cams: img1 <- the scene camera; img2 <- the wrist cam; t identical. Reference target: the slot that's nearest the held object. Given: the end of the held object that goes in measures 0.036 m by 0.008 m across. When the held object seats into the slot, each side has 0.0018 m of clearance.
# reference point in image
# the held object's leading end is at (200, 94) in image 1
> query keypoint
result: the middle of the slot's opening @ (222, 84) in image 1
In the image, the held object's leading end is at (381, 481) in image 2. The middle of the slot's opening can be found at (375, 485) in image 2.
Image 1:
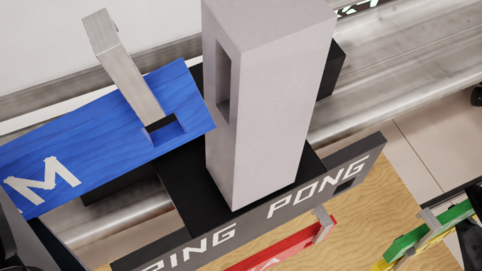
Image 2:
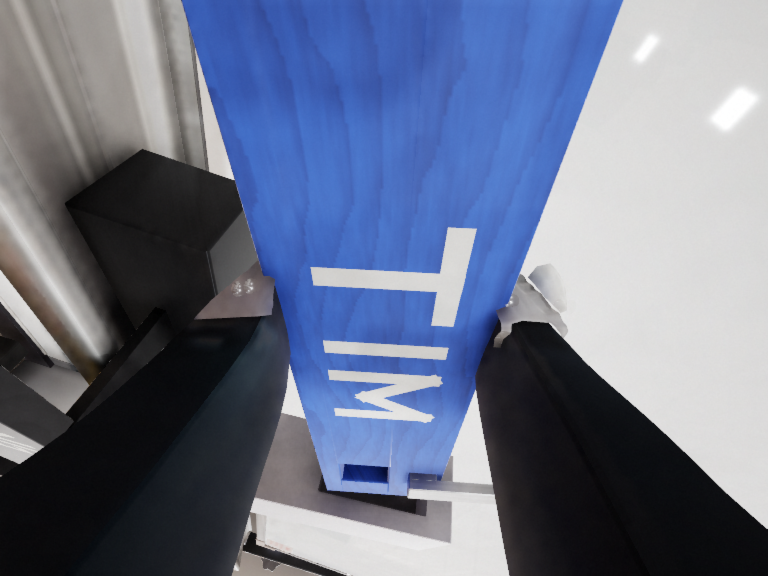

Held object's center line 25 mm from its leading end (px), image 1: (138, 125)
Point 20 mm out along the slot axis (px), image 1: (173, 104)
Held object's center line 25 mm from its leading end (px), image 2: (382, 452)
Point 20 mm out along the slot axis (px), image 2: (389, 473)
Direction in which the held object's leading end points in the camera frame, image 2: [-0.02, 0.72, 0.69]
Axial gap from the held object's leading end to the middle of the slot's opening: 9.2 mm
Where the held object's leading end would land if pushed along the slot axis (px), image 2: (375, 486)
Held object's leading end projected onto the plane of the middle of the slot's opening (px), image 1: (223, 85)

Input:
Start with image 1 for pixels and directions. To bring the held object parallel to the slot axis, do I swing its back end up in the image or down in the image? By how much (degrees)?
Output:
4° up

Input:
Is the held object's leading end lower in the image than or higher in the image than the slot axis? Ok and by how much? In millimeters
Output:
0.2 mm lower

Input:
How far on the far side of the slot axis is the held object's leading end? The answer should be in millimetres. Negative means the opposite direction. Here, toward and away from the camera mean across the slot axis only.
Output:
-0.1

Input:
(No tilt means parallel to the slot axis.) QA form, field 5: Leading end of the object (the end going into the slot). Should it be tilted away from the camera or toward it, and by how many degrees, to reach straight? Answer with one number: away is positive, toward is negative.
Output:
14°

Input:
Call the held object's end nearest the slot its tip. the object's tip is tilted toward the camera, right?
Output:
yes

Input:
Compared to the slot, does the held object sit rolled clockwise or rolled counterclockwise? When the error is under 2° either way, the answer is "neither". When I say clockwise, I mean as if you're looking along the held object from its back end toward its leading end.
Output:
Counterclockwise

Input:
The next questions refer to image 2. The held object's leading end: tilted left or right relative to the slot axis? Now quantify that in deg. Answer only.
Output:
13° right

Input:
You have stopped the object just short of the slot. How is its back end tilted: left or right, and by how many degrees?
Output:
Left, 13°
